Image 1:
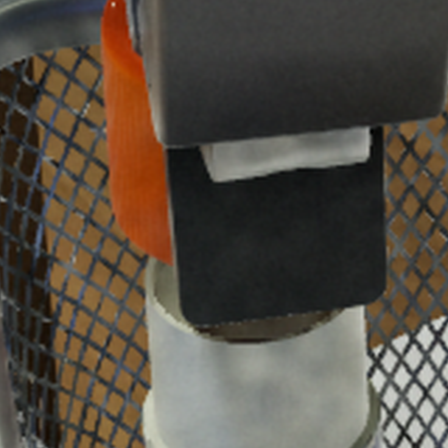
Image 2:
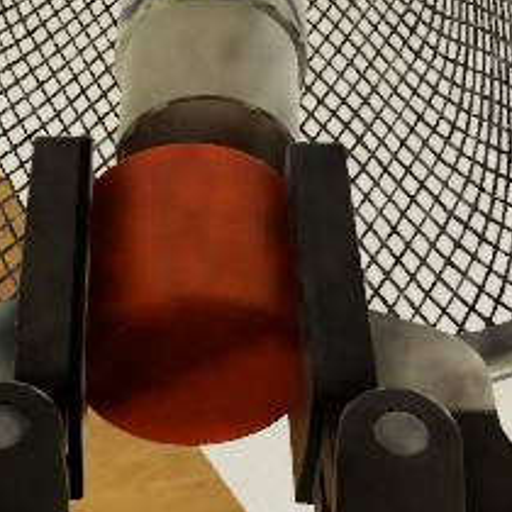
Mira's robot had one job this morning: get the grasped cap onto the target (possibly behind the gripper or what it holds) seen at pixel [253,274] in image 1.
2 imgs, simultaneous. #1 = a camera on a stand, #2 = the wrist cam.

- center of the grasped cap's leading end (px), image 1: (238, 194)
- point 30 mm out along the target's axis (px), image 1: (240, 44)
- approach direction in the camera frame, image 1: [0.05, 0.77, 0.64]
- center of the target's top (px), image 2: (207, 165)
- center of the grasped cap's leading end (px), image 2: (188, 222)
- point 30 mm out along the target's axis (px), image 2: (200, 348)
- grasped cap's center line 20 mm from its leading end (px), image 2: (192, 349)
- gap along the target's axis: 9.4 mm
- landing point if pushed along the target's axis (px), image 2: (191, 169)
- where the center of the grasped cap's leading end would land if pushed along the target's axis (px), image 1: (241, 264)
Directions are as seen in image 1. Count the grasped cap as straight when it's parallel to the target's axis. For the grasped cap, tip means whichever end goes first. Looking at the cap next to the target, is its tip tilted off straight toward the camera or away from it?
Its tip is tilted off away from the camera.
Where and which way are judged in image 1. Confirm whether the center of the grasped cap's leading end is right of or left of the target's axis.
left
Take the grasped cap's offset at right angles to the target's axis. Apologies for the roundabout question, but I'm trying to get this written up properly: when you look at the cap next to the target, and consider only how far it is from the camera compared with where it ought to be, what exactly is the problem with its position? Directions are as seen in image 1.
It's too far from the camera
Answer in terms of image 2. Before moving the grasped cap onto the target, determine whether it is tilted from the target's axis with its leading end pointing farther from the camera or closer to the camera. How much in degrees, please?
0.0°
